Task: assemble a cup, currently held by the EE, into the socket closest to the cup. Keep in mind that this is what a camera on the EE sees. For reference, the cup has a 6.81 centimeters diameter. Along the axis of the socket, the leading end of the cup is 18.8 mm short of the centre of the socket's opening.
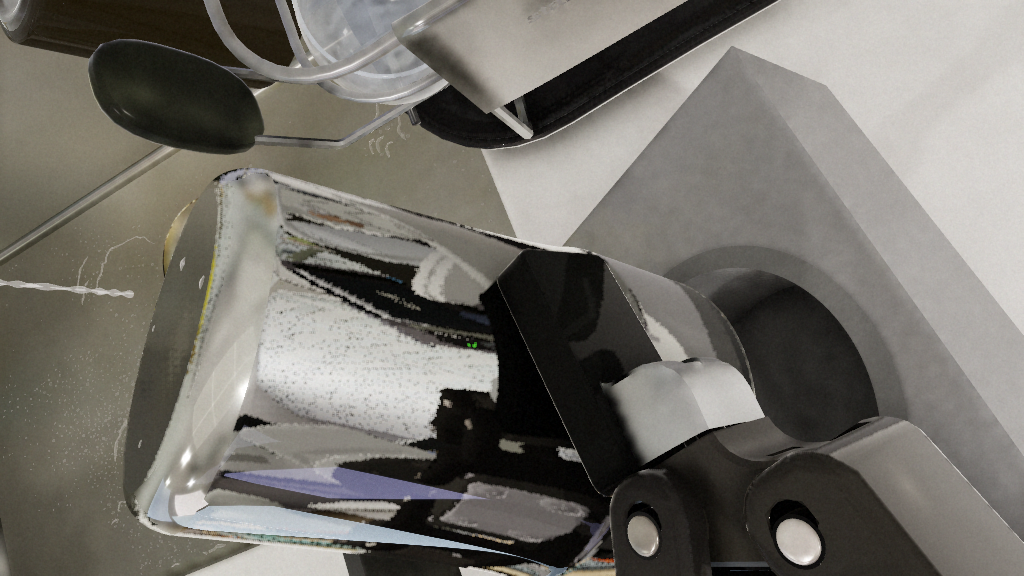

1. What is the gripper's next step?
Swing the cup's tail end 9 deg toward the bottom of the picture, pivoting on its leading end. Shift the cup 11.7 mm to the near side. Then slide it straight in.
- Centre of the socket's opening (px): x=725, y=423
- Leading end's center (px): x=629, y=424
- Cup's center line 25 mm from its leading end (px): x=543, y=406
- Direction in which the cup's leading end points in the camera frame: [0.81, 0.25, 0.54]
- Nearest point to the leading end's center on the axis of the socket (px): x=667, y=425
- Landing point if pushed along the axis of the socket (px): x=686, y=422
